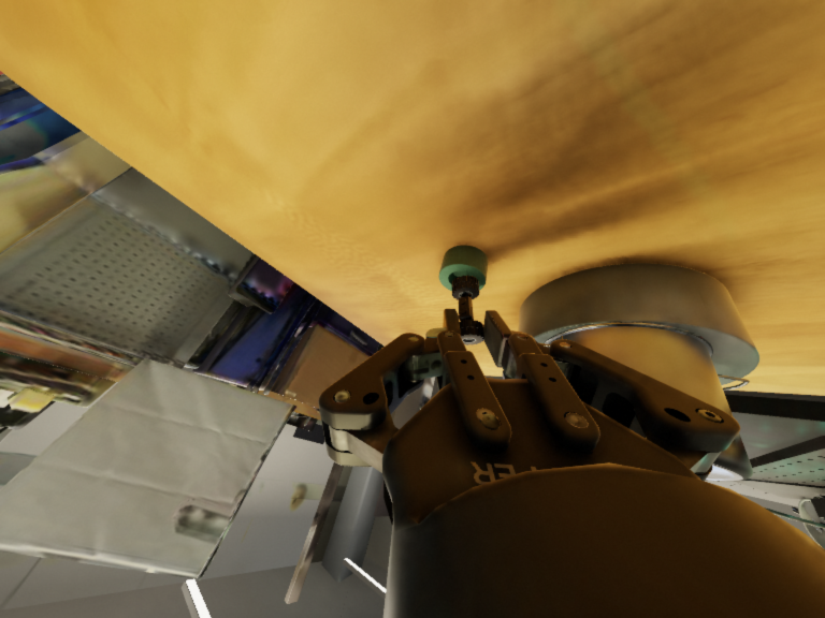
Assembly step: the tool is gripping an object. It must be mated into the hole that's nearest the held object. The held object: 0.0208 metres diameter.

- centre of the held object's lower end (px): [464, 282]
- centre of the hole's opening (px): [461, 280]
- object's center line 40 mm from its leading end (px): [468, 328]
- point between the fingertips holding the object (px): [468, 322]
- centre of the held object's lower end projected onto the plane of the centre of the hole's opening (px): [465, 279]

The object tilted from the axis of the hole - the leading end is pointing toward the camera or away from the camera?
toward

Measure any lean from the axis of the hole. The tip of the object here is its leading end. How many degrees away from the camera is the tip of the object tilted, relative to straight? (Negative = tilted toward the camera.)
-2.7°

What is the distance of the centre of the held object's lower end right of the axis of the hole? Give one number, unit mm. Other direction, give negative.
3

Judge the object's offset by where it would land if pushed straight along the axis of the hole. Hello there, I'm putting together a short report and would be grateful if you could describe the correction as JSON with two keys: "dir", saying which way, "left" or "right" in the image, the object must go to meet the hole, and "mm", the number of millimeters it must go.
{"dir": "left", "mm": 3}

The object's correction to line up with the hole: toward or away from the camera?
Away

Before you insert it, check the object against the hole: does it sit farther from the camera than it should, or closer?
Closer

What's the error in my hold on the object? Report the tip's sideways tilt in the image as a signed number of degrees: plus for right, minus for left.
-11.9°

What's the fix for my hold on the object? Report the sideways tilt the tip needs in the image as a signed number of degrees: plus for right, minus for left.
11.9°
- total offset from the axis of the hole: 4 mm
